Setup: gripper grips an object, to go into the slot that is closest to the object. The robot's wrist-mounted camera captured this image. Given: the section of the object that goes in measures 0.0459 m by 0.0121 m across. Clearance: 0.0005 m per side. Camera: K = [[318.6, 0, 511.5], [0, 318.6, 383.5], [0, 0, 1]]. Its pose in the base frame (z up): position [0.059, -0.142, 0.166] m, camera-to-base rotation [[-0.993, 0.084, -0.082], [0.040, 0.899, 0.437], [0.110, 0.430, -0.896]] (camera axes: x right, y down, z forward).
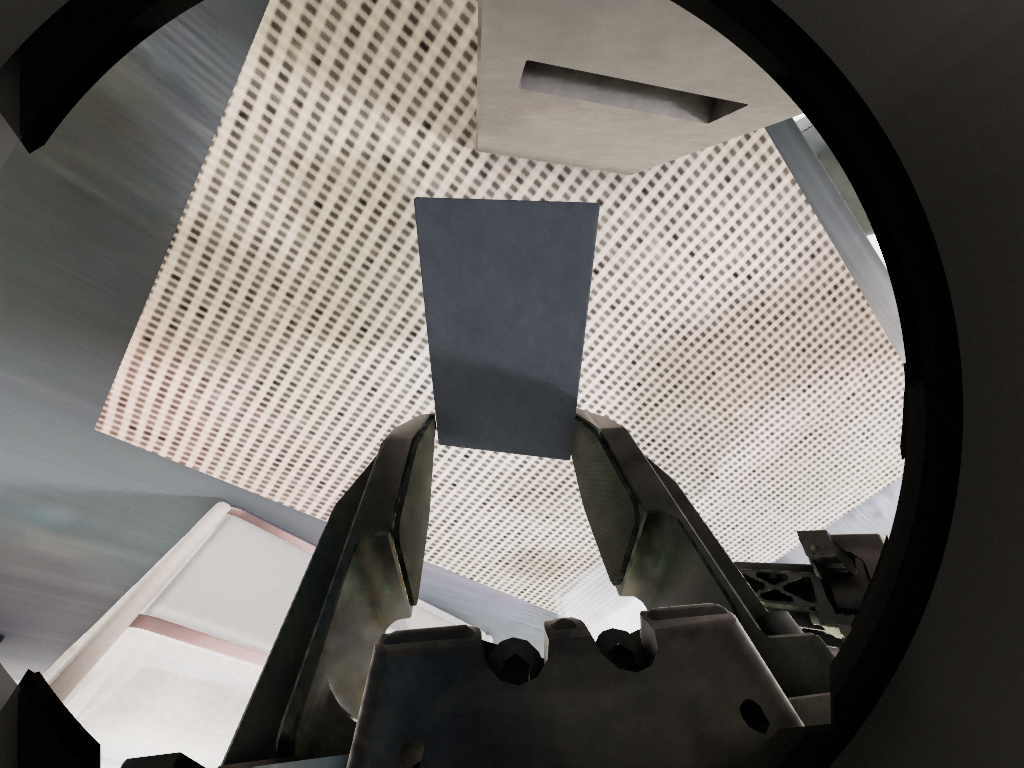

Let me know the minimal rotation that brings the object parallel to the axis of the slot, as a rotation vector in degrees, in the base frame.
[0, 0, -4]

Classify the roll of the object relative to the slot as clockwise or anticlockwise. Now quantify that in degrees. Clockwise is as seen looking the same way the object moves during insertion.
14 deg anticlockwise

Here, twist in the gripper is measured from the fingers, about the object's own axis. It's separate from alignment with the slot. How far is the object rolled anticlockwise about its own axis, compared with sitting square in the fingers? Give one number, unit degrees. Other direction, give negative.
13

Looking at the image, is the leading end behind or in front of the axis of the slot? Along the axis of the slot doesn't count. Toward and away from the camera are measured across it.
Behind

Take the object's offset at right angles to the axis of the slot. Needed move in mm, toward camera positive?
3.1 mm

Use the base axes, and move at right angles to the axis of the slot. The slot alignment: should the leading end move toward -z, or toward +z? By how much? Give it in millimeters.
8.4 mm +z

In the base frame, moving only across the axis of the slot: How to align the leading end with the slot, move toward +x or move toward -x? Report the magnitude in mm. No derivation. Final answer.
23.0 mm -x

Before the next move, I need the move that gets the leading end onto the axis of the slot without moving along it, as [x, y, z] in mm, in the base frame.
[-23.0, 3.5, 8.4]

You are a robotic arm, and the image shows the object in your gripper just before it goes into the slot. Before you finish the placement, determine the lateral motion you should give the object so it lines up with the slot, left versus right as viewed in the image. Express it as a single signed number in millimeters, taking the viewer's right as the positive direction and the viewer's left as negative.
+24.6 mm

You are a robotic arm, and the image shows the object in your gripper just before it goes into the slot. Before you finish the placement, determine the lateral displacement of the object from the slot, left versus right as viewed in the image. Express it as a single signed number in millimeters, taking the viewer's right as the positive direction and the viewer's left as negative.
-24.6 mm

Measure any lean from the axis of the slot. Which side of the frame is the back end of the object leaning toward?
Right

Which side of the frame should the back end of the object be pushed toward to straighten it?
Left

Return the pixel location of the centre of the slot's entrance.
[629, 96]

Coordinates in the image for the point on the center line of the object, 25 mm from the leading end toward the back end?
[504, 300]

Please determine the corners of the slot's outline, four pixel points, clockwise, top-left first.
[526, 59], [749, 104], [707, 123], [517, 88]

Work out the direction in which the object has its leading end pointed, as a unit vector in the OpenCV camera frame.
[0.04, -0.91, -0.42]

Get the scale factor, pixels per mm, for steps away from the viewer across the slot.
2.2

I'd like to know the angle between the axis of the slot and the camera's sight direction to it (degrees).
72

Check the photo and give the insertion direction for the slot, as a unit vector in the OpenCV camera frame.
[0.11, -0.90, -0.42]

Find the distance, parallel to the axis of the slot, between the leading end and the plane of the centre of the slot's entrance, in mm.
22.0 mm

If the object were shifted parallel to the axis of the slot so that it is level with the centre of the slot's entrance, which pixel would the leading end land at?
[517, 91]

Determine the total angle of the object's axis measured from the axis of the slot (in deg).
4
